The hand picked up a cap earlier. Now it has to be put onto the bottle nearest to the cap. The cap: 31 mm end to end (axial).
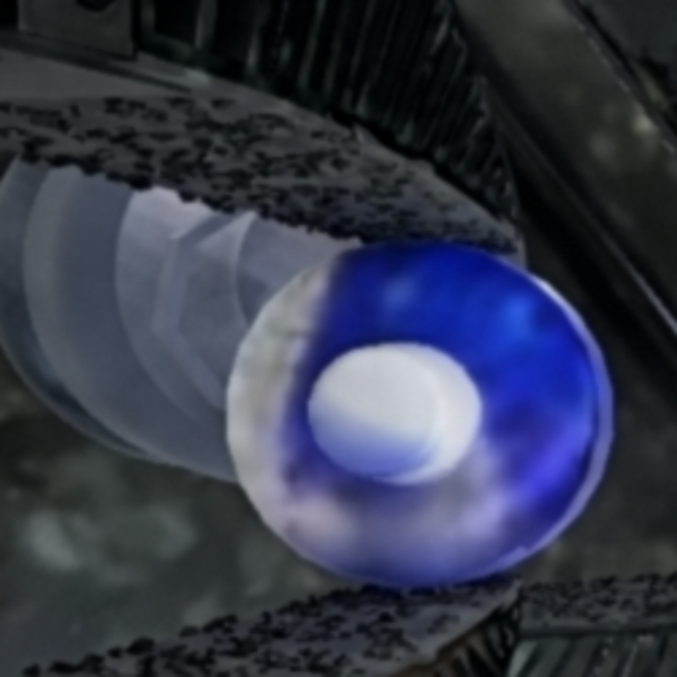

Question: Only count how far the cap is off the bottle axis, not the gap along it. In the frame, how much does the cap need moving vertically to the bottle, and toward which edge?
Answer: 9.3 mm, toward the top edge
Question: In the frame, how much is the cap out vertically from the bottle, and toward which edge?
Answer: 9.3 mm, toward the bottom edge
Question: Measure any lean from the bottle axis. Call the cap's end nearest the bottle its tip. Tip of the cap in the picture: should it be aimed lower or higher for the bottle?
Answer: higher
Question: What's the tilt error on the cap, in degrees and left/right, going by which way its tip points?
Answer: 19° right
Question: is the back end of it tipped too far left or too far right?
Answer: left
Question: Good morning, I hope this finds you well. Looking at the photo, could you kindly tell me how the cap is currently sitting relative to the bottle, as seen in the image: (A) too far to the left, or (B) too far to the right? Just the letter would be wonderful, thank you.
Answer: B
